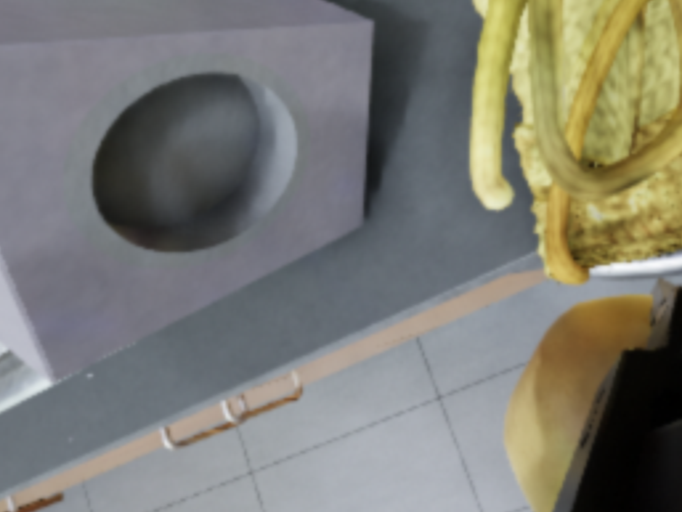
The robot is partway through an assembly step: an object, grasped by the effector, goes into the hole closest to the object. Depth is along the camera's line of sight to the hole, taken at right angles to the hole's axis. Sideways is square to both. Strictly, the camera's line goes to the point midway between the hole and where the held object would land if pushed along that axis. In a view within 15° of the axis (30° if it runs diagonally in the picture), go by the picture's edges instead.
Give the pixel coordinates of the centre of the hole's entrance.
(212, 166)

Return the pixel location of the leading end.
(528, 364)

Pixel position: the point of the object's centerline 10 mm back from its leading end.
(559, 381)

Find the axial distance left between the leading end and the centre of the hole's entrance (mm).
127.2 mm

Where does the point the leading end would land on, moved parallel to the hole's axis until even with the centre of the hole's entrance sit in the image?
(210, 178)

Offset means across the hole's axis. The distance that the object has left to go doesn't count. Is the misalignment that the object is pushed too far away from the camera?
Yes

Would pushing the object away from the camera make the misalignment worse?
Yes

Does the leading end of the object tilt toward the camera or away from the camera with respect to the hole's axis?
Toward

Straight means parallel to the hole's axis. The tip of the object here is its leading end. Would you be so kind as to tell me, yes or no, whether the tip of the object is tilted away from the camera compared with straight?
No
